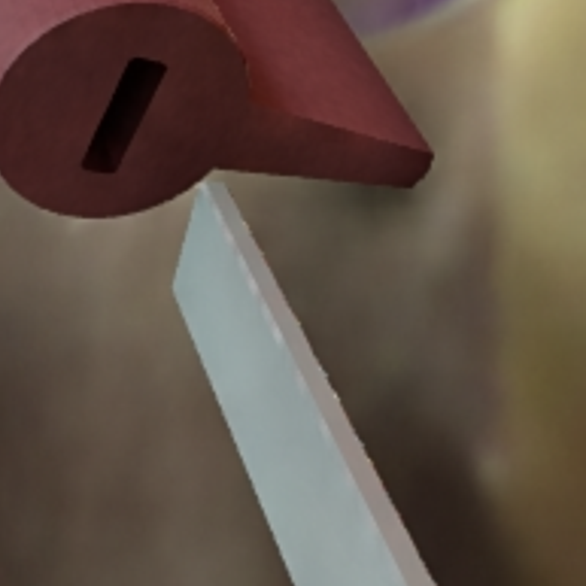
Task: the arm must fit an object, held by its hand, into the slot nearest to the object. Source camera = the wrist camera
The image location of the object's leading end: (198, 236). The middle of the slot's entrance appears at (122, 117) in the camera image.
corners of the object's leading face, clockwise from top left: (199, 178), (227, 181), (196, 290), (169, 289)
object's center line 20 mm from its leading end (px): (261, 373)
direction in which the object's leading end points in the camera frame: [-0.34, -0.57, 0.75]
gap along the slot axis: 10.6 mm
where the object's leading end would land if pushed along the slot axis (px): (162, 161)

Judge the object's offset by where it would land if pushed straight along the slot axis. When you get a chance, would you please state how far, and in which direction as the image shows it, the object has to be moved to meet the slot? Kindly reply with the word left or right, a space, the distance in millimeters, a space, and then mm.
left 1.7 mm

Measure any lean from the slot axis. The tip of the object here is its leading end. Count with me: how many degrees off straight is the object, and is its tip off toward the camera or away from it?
11 degrees, away from the camera.

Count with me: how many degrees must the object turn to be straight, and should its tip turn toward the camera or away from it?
11 degrees, toward the camera.

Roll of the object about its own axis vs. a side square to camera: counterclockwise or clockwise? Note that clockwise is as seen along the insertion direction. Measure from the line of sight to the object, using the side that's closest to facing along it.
clockwise

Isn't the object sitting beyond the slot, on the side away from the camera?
Yes

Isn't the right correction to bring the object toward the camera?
Yes

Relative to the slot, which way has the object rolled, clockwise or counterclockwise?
counterclockwise

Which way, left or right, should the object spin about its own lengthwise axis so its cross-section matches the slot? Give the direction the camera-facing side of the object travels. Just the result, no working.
right
